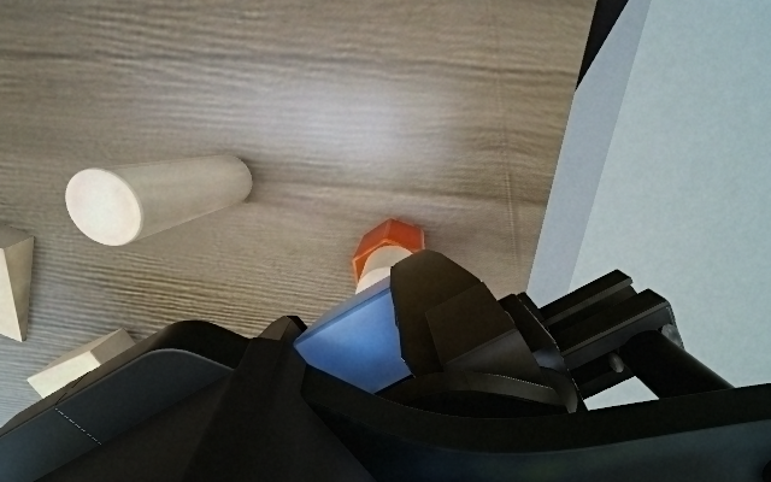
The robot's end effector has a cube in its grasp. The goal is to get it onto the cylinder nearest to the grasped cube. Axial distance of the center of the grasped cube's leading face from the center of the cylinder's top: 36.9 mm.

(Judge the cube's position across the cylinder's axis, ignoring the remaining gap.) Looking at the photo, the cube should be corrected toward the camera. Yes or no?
No
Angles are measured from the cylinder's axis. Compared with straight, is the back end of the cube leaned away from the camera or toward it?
Toward the camera
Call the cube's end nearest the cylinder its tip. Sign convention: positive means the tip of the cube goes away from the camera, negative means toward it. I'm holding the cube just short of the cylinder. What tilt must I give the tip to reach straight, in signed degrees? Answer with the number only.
-14.4
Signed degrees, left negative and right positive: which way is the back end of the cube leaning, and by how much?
-3.7°
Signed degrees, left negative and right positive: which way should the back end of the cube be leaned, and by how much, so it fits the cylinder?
+3.7°
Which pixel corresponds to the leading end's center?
[383, 328]
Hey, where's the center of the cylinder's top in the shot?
[388, 298]
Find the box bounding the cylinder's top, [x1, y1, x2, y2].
[355, 267, 421, 327]
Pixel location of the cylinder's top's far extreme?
[383, 327]
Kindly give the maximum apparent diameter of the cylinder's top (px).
67
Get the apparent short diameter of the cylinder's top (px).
60
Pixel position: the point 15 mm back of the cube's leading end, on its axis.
[377, 344]
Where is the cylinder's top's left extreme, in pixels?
[355, 293]
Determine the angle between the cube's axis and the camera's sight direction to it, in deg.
18.8
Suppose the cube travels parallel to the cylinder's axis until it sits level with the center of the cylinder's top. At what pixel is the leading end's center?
[391, 280]
